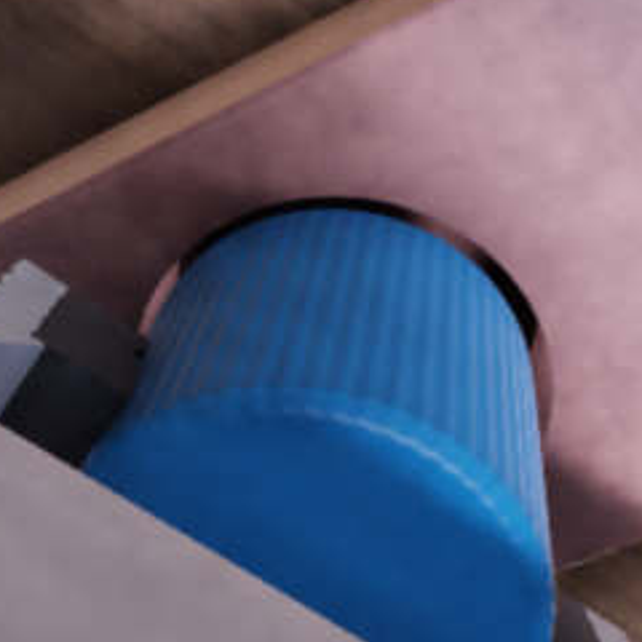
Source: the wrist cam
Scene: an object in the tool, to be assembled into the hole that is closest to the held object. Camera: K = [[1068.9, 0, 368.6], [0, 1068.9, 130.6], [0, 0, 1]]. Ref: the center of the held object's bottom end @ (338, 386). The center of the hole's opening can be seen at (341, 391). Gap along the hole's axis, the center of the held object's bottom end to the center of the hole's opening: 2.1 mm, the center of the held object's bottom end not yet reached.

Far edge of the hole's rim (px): (311, 559)

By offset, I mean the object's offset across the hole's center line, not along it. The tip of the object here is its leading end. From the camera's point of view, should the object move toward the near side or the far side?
Toward the far side.

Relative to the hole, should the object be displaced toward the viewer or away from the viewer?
Away from the viewer
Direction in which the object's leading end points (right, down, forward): [0.07, -0.33, 0.94]
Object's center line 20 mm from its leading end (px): (315, 507)
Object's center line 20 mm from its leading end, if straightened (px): (316, 506)
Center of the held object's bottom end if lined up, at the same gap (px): (339, 401)

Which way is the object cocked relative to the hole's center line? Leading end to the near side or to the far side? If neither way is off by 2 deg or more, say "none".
none

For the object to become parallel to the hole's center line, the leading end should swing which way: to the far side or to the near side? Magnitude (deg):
0.4 deg to the far side

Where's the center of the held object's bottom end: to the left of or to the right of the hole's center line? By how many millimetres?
0.5 mm left
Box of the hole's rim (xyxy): [135, 196, 553, 563]
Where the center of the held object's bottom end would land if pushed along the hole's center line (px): (339, 375)
